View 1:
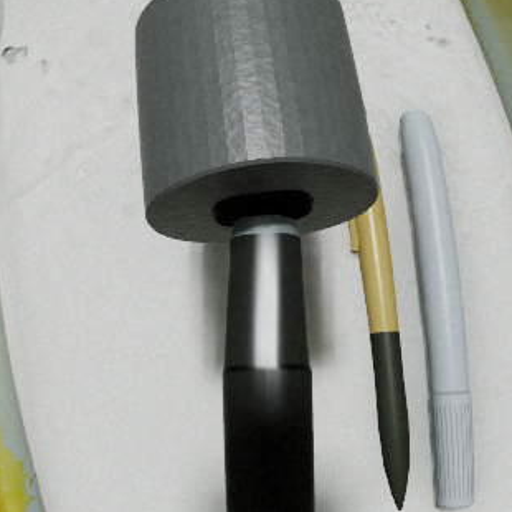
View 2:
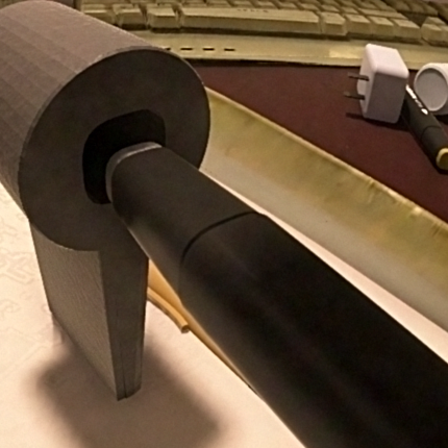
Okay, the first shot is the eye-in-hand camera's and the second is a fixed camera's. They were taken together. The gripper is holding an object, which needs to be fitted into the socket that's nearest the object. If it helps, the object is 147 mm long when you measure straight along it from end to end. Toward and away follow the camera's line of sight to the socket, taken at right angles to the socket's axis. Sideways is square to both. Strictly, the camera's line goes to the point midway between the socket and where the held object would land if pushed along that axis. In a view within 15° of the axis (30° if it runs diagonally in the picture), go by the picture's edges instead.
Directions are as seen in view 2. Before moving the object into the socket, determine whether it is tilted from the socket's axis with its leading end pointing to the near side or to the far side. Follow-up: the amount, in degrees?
5° to the far side

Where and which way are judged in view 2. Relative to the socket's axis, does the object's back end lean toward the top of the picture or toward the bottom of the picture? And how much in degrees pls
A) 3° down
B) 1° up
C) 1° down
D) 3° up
A

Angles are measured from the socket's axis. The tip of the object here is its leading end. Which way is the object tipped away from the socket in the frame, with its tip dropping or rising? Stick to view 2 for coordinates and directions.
rising

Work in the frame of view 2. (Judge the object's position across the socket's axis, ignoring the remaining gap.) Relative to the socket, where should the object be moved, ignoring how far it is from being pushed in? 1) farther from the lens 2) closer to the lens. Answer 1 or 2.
2

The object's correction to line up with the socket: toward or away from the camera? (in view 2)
Toward

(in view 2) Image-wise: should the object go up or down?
Up

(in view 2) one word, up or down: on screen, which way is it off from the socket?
down

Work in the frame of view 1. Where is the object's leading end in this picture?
(265, 225)

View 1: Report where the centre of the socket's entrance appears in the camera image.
(263, 209)

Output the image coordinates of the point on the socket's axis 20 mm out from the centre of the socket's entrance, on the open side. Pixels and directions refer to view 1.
(277, 322)

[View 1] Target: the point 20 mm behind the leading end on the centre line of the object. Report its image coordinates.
(267, 338)

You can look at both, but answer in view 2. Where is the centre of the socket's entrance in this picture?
(126, 157)

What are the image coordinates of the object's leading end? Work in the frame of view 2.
(133, 172)

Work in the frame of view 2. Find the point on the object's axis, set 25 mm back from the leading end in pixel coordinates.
(223, 259)

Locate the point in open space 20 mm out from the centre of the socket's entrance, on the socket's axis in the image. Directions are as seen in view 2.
(202, 219)

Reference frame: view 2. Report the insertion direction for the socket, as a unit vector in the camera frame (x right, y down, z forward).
[-0.59, -0.47, 0.65]

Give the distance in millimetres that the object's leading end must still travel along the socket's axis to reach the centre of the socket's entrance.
2.3 mm

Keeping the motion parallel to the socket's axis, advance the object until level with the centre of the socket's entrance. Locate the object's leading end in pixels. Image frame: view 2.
(126, 165)

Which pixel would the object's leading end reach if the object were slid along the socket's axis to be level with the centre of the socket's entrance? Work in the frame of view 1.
(263, 212)

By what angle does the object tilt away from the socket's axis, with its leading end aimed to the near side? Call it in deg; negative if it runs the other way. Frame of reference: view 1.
-1
